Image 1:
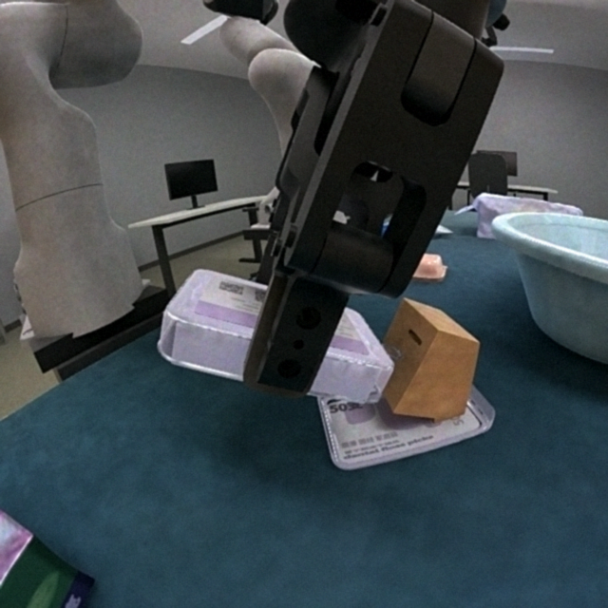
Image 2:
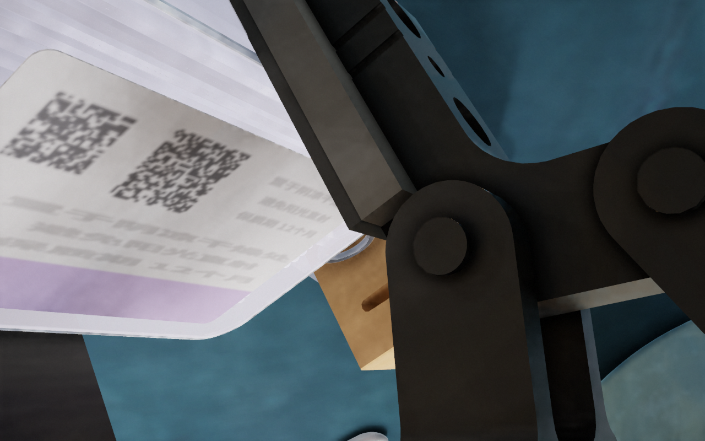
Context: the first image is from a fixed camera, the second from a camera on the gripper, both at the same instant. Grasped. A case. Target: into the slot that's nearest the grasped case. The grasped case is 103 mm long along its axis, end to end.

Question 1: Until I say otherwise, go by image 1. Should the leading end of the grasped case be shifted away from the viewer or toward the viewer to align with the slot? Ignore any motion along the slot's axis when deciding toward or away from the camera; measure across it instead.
toward

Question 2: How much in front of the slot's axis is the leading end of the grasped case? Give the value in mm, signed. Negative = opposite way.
-4.0

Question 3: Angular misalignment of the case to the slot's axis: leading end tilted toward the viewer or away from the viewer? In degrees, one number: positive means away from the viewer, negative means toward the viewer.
-1

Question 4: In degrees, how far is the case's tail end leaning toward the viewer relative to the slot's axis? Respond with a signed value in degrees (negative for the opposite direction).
-1

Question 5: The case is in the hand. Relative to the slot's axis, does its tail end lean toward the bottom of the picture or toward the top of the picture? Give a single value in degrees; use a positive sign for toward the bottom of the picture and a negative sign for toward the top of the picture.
1

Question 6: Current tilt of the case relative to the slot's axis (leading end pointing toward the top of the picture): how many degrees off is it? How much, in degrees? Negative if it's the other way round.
1
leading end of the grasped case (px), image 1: (402, 354)
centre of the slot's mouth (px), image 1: (414, 337)
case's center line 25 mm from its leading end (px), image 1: (355, 343)
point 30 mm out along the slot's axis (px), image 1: (358, 321)
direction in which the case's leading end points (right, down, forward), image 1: [0.94, 0.25, 0.22]
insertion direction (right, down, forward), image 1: [0.94, 0.26, 0.23]
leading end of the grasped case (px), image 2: (362, 248)
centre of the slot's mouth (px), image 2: (387, 291)
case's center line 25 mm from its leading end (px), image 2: (292, 228)
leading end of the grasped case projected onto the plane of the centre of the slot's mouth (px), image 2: (366, 249)
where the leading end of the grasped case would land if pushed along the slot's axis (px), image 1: (405, 355)
